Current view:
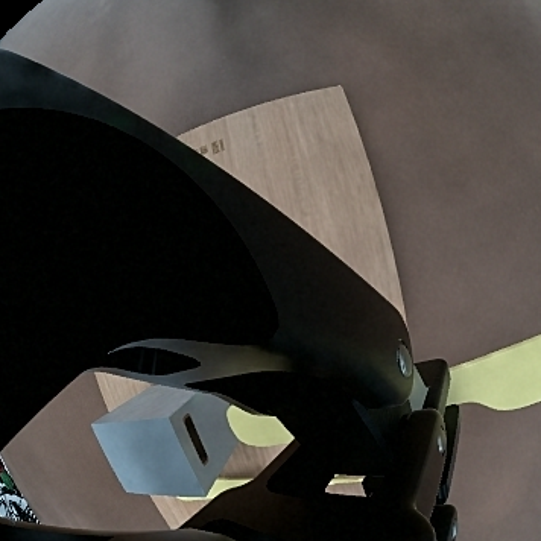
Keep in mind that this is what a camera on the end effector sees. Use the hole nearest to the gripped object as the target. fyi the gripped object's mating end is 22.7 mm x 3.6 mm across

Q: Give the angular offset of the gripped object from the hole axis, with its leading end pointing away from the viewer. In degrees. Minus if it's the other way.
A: 15.6
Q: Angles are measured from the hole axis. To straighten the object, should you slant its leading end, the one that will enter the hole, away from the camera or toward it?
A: toward
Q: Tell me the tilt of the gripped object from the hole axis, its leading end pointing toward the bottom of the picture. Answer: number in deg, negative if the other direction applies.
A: -0.7
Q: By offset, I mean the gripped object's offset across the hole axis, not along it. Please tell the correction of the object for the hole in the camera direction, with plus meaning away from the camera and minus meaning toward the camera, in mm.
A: +8 mm
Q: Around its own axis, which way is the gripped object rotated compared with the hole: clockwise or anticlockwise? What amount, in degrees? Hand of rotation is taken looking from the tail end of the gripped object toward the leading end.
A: 1.0 degrees anticlockwise
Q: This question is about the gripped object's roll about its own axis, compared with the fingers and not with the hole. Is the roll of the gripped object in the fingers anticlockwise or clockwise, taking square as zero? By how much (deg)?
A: 1.7 degrees anticlockwise
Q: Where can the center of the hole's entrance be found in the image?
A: (196, 440)
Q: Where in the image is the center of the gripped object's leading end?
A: (231, 426)
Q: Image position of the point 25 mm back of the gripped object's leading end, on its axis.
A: (278, 420)
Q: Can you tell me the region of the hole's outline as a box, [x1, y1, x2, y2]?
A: [183, 414, 208, 465]
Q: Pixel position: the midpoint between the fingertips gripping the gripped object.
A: (425, 394)
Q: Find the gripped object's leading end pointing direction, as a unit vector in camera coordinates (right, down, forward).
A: [-0.87, 0.29, 0.40]
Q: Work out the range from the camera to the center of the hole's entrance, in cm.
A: 15.0 cm
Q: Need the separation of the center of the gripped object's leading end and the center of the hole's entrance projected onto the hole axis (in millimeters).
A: 26
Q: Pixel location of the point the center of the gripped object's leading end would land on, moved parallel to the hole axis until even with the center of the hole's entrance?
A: (185, 431)
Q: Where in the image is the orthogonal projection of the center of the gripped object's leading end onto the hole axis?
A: (241, 435)
